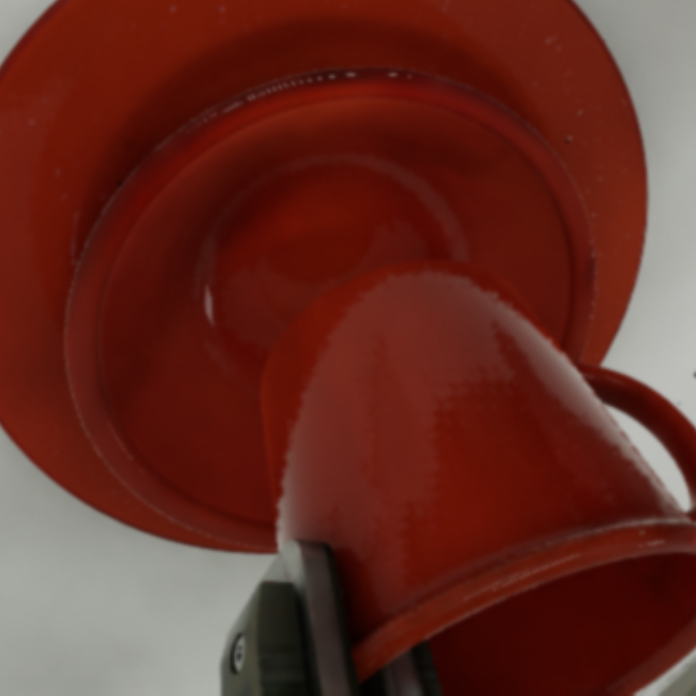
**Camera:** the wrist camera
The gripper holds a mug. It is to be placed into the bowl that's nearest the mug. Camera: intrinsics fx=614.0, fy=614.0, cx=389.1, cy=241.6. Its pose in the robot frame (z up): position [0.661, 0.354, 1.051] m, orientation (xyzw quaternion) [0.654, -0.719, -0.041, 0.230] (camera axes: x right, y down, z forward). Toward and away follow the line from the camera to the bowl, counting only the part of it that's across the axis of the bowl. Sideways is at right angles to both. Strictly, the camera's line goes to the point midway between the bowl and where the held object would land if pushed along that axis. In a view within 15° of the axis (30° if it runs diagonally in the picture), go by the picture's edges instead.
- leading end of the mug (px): (399, 365)
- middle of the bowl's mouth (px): (363, 343)
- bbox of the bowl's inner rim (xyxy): [96, 96, 579, 533]
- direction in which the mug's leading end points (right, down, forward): [-0.28, -0.57, 0.77]
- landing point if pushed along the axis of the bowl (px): (383, 336)
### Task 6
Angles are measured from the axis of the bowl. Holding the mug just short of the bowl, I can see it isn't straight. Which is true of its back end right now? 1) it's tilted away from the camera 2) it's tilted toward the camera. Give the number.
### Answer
1
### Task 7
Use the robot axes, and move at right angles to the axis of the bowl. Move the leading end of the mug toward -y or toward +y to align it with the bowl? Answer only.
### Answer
+y
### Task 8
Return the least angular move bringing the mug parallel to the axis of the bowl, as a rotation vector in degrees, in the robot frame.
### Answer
[0, 14, 0]
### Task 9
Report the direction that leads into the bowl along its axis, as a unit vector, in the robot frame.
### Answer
[0.00, 0.00, -1.00]
